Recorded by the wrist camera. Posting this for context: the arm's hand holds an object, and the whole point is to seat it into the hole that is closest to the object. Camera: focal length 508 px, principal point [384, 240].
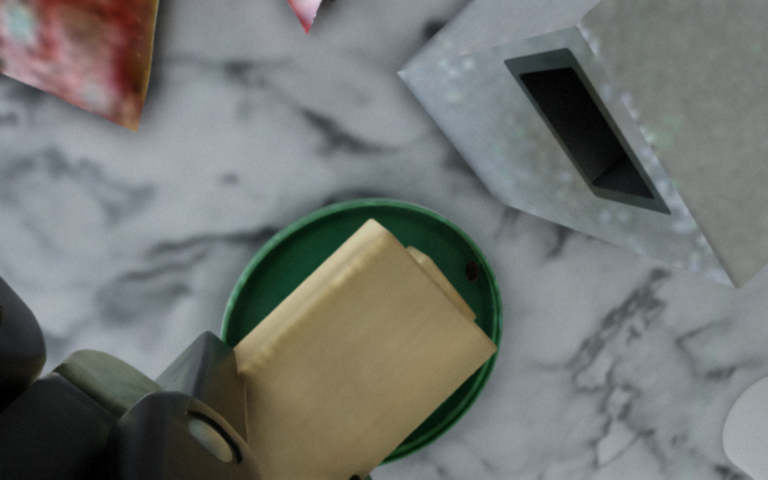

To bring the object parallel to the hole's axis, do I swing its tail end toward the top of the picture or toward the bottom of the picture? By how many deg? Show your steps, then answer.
Leading end at [432, 279]
30 mm back along its center line: [293, 413]
If it were straight, that would be at [291, 412]
The difference has a component of 1.9 px toward the bottom of the picture
At about 6.51 px/mm, that's 1.9 / 6.51 = 0.3 mm
Its tail end leans asin(0.3 / 30) = 1° that way, so its leading end points toward the top of the picture
Final answer: 1° up
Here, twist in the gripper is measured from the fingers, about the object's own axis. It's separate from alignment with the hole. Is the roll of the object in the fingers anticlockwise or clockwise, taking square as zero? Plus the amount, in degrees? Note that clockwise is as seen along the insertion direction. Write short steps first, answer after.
Across its leading end, its midline runs from [379, 222] to [481, 332]
Square in the fingers, that would run from [379, 222] to [481, 332]
So it's rolled about 0°
Final answer: 0°
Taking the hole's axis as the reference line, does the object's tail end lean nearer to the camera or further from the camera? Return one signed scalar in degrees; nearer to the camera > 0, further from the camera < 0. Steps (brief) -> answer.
If it were straight, the object would be seen about 88° from end-on
It's seen about 88° from end-on
Its tail end leans 88 - 88 = 0°
Final answer: 0
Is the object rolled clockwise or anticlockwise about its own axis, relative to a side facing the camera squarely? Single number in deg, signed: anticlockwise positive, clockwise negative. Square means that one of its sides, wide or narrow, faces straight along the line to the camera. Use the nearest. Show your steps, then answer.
Across its leading end, its midline runs from [379, 222] to [481, 332]
Square to the camera, that would run from [377, 222] to [489, 339]
So it's rolled about 22° clockwise
Final answer: -22
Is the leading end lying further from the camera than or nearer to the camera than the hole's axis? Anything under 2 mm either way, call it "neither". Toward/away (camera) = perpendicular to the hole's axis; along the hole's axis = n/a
Nearer
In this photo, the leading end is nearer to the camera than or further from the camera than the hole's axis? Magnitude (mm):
2.8 mm nearer
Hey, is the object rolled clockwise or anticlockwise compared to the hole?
Anticlockwise
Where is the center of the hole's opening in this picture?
[584, 134]
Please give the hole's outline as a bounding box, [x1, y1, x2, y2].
[517, 66, 655, 199]
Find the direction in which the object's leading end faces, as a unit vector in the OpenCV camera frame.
[0.72, -0.69, 0.02]
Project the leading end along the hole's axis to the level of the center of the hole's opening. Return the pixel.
[591, 130]
